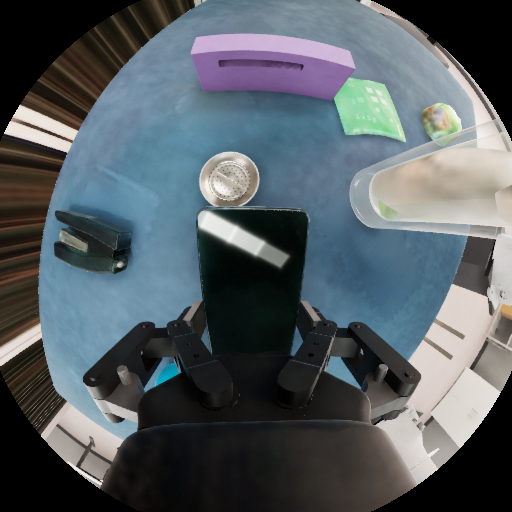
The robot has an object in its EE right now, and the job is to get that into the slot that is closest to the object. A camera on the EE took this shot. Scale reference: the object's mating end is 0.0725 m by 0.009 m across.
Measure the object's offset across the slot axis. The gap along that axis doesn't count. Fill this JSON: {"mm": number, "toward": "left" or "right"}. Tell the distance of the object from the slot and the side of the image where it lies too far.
{"mm": 3.7, "toward": "left"}
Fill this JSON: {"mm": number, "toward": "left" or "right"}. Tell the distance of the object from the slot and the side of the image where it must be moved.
{"mm": 3.7, "toward": "right"}
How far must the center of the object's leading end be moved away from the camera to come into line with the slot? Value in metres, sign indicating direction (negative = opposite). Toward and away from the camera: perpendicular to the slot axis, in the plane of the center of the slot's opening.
+0.0080
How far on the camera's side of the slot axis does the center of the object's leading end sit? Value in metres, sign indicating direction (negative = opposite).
+0.0080
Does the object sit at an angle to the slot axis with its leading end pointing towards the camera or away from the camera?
towards
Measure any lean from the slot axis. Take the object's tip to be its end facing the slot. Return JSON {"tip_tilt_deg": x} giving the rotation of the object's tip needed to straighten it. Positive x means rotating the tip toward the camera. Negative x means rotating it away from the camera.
{"tip_tilt_deg": -10.2}
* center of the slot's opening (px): (261, 63)
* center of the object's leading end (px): (252, 206)
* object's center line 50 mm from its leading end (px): (251, 279)
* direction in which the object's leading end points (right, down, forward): [0.02, -0.95, -0.33]
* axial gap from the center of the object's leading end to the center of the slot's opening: 0.1334 m
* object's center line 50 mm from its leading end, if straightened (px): (251, 283)
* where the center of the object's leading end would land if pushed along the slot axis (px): (256, 57)
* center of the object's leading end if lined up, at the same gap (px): (258, 207)
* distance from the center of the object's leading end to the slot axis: 0.0089 m
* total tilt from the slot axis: 10.2°
